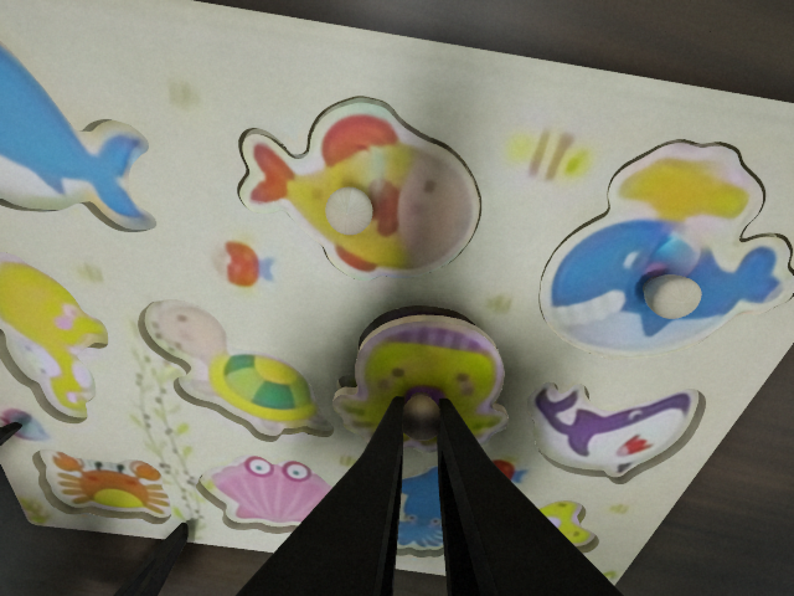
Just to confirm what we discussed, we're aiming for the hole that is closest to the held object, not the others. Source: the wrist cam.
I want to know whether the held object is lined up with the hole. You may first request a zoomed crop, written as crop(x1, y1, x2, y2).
crop(280, 170, 640, 530)
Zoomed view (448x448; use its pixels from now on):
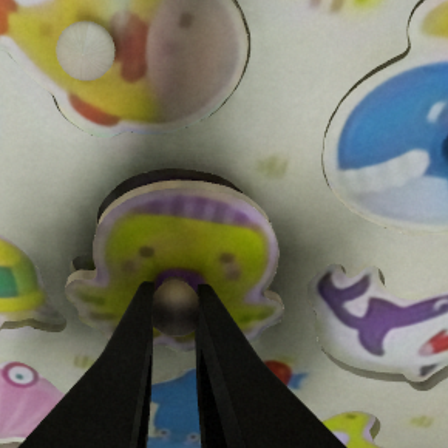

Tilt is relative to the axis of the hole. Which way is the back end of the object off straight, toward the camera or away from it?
Away from the camera, by 4.1°.

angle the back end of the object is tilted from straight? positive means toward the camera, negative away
-4.1°

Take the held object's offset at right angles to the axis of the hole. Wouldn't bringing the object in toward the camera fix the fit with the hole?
No

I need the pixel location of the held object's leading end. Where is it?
[178, 276]

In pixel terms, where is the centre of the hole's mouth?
[173, 261]

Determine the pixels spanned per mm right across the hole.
3.3

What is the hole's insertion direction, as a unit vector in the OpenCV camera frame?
[0.03, -0.41, 0.91]

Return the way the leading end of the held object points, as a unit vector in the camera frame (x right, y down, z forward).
[0.04, -0.47, 0.88]

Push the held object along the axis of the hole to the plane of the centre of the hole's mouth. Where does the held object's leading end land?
[176, 248]

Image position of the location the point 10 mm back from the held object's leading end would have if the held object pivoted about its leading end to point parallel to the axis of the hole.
[179, 303]
